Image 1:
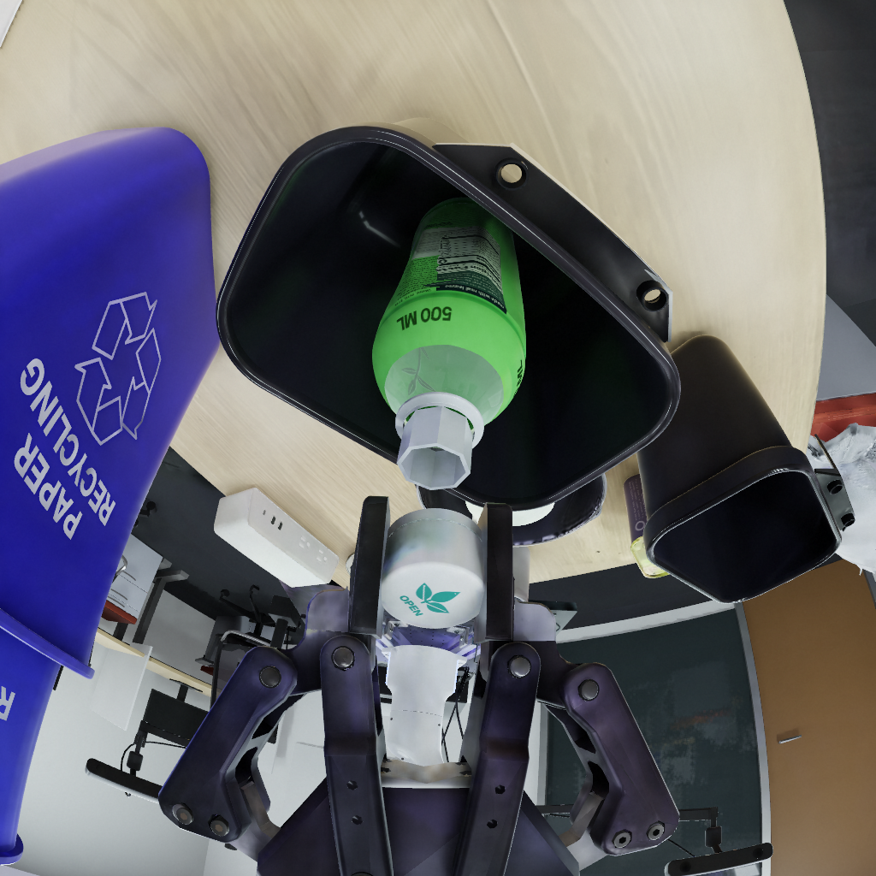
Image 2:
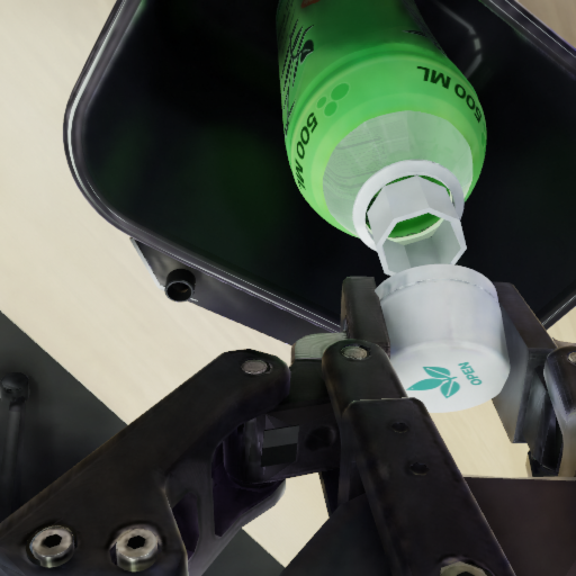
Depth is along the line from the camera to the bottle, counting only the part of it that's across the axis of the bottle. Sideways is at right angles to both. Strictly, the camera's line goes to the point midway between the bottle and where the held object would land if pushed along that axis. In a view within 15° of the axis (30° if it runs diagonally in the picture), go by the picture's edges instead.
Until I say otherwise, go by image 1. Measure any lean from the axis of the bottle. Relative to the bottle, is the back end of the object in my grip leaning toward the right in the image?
Yes

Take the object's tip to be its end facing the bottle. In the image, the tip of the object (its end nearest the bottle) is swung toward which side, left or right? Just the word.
left

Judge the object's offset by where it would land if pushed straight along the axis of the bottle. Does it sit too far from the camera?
Yes.

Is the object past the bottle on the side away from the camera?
Yes

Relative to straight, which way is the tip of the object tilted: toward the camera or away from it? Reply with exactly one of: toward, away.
away

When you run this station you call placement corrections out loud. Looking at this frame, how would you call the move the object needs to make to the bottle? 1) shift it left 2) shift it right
1

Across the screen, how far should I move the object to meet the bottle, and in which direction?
3 mm to the left
